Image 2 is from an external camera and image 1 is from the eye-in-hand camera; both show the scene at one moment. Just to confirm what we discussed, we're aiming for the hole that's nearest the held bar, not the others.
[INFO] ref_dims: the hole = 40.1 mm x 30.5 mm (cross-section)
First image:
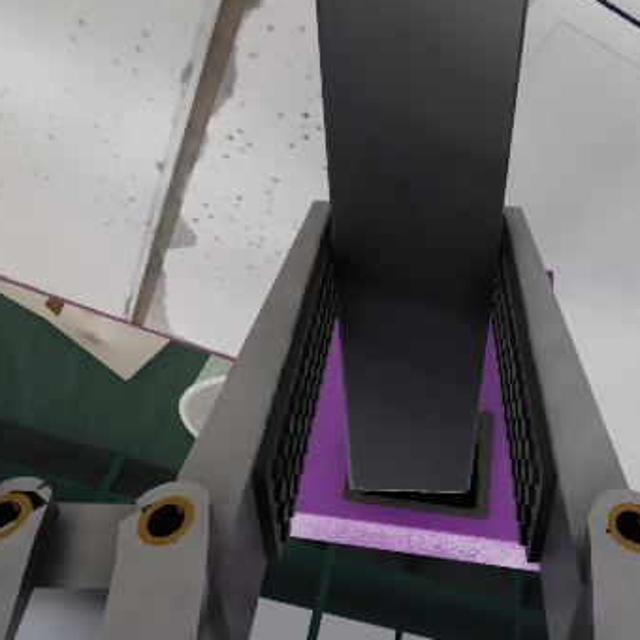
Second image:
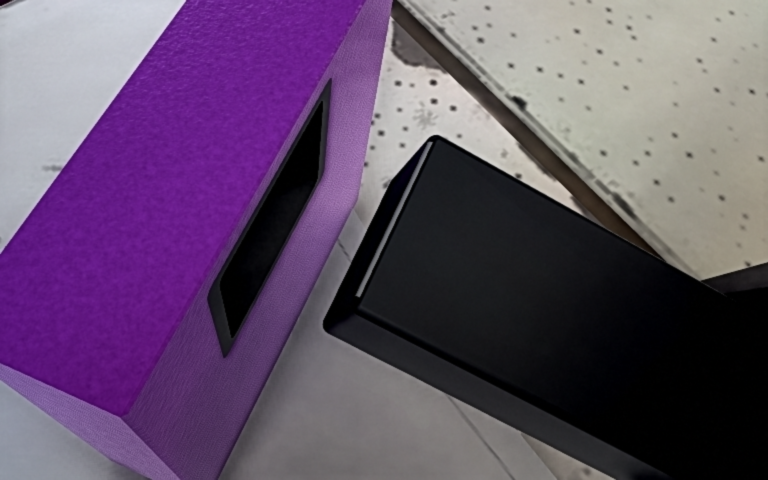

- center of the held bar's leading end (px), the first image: (411, 453)
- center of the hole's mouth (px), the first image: (422, 453)
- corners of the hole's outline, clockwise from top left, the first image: (372, 404), (484, 418), (477, 509), (353, 493)
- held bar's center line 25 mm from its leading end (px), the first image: (412, 400)
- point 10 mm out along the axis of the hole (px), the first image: (422, 441)
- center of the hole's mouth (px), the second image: (276, 223)
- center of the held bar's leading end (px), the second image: (373, 233)
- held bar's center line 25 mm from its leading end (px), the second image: (492, 297)
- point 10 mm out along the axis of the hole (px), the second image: (324, 243)
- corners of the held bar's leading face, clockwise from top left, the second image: (433, 128), (348, 308), (317, 329), (391, 176)
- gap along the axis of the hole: 0.018 m
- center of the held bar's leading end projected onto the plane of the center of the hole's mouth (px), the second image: (281, 194)
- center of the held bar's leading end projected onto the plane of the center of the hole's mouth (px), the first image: (411, 475)
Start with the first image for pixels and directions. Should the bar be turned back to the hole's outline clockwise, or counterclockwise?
clockwise
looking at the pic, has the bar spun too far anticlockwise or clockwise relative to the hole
anticlockwise
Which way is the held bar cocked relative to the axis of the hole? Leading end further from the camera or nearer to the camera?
nearer
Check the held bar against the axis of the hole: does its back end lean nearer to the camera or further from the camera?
further
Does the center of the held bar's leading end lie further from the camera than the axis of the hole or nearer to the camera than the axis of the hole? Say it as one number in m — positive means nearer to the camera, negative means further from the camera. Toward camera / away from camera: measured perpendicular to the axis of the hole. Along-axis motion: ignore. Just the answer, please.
0.007
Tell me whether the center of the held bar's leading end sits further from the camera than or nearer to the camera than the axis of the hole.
nearer
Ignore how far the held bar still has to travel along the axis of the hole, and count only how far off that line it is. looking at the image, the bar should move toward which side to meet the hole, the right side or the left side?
the right side
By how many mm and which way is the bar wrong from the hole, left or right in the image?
3 mm left
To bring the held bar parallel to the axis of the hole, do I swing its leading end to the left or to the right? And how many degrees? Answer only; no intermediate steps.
1.4° right
